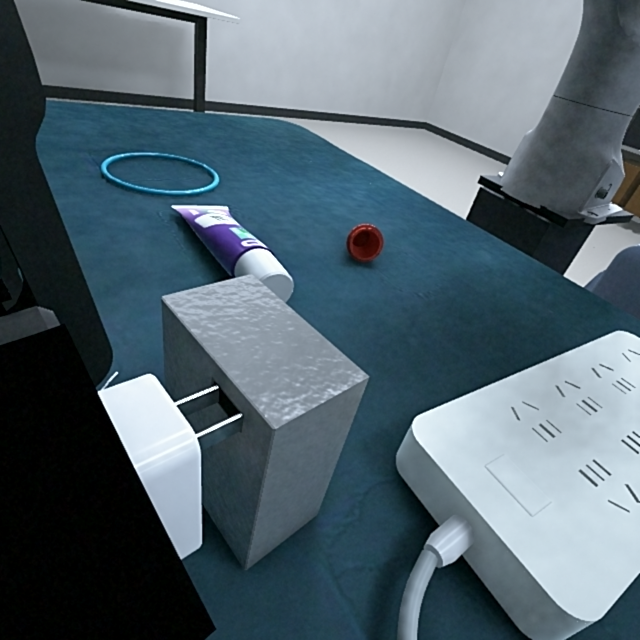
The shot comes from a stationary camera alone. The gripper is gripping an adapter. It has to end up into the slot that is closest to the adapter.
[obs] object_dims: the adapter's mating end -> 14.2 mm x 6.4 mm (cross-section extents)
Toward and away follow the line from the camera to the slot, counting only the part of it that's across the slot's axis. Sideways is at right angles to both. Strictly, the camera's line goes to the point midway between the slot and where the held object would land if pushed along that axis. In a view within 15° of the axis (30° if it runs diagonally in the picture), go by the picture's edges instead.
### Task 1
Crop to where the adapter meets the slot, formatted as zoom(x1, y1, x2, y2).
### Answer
zoom(100, 310, 300, 510)
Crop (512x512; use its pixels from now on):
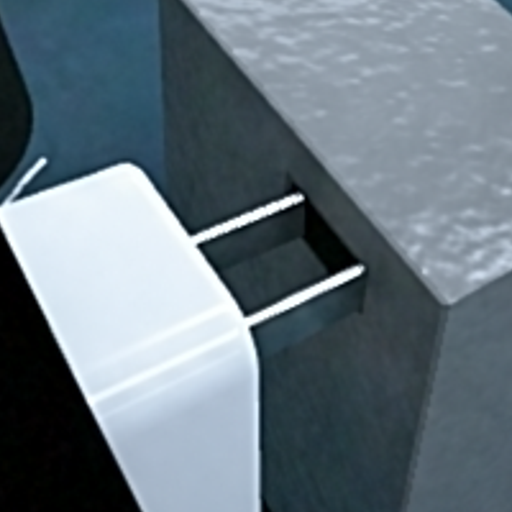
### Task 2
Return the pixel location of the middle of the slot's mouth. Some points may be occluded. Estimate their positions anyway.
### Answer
(323,241)
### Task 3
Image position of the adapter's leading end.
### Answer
(332,248)
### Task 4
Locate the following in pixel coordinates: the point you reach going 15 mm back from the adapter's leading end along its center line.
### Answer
(202,306)
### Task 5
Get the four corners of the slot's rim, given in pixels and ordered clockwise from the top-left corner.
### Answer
(291,179), (361,264), (356,305), (289,220)
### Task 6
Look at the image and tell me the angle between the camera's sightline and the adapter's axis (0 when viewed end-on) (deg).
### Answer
68°
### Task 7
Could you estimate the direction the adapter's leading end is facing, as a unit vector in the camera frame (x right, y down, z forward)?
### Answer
[0.75, -0.27, 0.61]
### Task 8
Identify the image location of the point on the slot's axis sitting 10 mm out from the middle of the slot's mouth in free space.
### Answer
(243,278)
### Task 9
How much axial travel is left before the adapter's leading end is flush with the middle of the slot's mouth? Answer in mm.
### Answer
1.6 mm
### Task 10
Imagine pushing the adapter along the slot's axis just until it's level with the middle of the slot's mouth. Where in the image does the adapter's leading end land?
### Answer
(344,242)
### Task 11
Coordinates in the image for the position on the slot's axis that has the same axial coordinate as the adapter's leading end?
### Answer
(311,247)
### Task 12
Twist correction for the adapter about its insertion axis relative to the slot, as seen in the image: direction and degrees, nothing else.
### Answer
clockwise 4°
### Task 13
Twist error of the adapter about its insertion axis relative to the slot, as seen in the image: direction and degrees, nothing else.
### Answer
counterclockwise 4°
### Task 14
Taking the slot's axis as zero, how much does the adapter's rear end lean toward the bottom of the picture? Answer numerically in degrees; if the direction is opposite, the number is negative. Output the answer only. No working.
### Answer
-1
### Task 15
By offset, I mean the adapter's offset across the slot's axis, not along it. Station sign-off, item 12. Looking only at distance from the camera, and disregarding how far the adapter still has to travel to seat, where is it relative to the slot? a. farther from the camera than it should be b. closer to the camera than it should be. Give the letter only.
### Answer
b
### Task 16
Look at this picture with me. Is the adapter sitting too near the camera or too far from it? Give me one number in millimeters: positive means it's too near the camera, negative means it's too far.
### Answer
+5.4 mm
